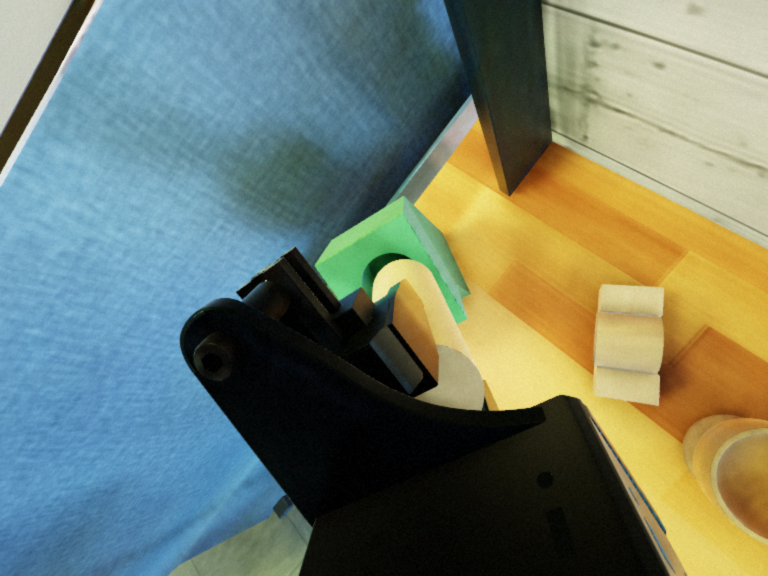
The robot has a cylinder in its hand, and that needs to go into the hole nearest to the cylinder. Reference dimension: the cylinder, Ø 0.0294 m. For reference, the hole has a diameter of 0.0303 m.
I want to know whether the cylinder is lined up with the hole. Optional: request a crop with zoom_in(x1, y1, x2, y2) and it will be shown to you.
zoom_in(330, 200, 480, 350)
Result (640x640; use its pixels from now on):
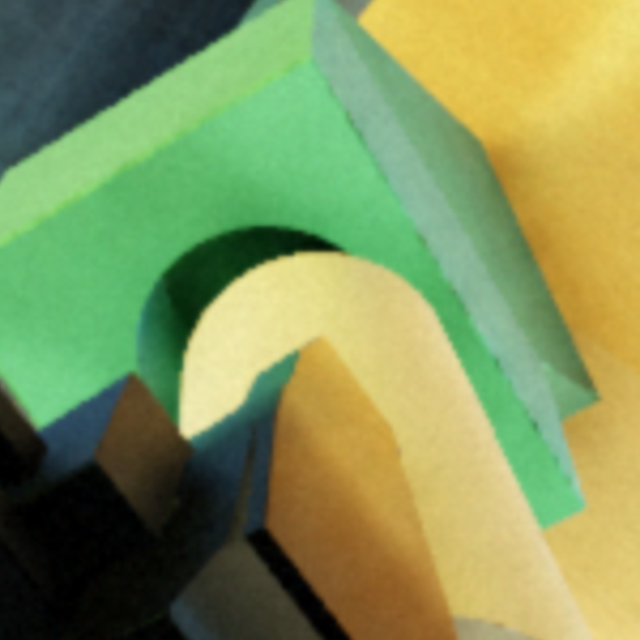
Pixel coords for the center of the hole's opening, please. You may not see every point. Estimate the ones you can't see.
(267, 352)
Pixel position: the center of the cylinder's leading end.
(318, 385)
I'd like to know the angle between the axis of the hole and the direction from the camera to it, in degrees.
21
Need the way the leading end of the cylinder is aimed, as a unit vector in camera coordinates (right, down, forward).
[-0.01, -0.29, 0.96]
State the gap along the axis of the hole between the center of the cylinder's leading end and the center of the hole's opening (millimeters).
12
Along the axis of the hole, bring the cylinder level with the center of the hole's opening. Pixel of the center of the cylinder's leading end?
(319, 345)
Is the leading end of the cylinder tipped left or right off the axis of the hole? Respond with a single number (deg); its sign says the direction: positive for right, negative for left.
-4
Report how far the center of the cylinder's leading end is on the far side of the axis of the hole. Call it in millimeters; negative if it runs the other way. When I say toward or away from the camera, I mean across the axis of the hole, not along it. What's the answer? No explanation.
-1
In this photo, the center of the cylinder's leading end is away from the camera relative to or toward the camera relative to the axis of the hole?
Toward
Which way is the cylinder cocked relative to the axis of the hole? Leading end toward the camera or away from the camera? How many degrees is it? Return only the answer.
5° away
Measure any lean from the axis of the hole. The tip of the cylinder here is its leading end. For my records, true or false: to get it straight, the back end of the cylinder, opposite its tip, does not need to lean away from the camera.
False
